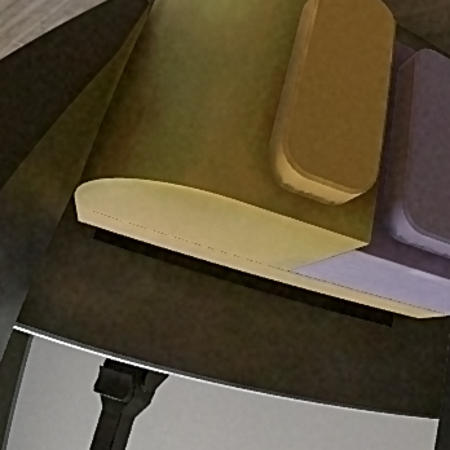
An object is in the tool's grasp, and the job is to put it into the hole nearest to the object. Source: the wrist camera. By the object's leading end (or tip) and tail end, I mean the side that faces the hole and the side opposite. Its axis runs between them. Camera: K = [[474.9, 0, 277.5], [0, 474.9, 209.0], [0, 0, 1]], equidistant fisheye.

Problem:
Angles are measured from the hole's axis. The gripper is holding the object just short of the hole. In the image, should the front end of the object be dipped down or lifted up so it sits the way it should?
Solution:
down

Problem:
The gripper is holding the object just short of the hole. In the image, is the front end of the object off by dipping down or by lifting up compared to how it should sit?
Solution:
up

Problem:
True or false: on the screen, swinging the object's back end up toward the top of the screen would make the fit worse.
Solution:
False

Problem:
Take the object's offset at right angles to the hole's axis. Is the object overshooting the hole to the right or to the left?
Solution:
left

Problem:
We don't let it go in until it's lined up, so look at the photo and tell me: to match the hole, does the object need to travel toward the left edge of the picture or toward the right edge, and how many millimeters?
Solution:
Toward the right edge, 3.0 mm

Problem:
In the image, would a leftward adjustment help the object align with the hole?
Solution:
No

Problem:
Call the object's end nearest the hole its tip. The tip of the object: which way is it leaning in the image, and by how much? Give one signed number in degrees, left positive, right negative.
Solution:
-3°
